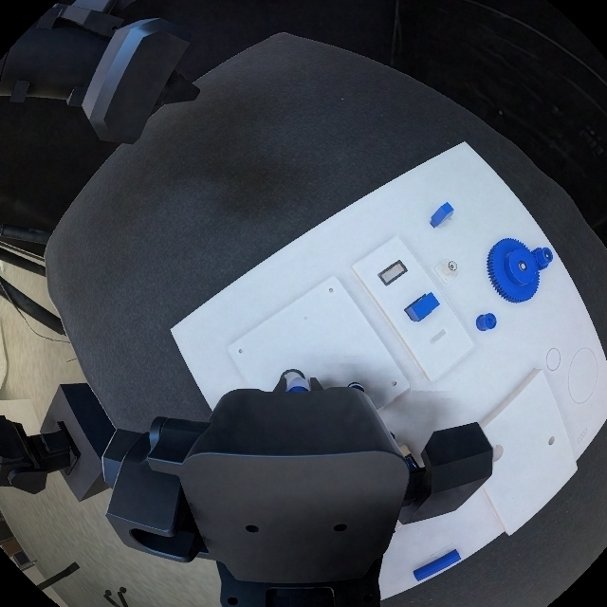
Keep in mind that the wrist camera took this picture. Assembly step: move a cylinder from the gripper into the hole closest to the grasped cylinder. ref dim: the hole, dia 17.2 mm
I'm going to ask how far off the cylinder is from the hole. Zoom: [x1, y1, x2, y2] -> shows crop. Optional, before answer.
[260, 340, 360, 440]
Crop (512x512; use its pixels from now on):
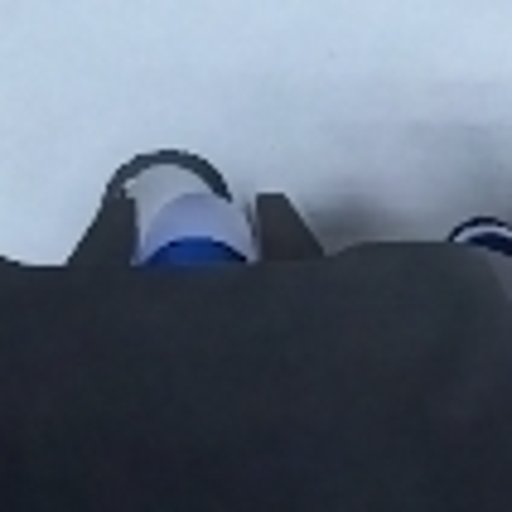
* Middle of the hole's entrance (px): (166, 219)
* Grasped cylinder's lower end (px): (199, 243)
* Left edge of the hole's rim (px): (112, 217)
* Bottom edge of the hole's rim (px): (166, 273)
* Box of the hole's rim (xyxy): [113, 165, 220, 272]
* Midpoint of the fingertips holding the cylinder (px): (185, 223)
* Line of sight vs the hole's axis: 12°
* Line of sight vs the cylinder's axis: 8°
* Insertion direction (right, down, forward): [0.14, 0.17, 0.98]

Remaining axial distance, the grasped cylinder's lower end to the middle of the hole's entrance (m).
Can't tell exactly from nearly end-on: probably 0.000 to 0.014 m. A look from the side would help.
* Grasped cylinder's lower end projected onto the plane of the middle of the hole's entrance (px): (203, 239)

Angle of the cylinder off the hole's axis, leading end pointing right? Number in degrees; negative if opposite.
-8

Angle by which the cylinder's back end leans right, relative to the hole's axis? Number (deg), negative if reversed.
8

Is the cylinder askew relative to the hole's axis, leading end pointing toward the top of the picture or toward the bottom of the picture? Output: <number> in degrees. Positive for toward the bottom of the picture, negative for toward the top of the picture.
0

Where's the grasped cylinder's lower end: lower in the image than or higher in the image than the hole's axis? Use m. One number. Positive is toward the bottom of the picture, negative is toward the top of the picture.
0.003
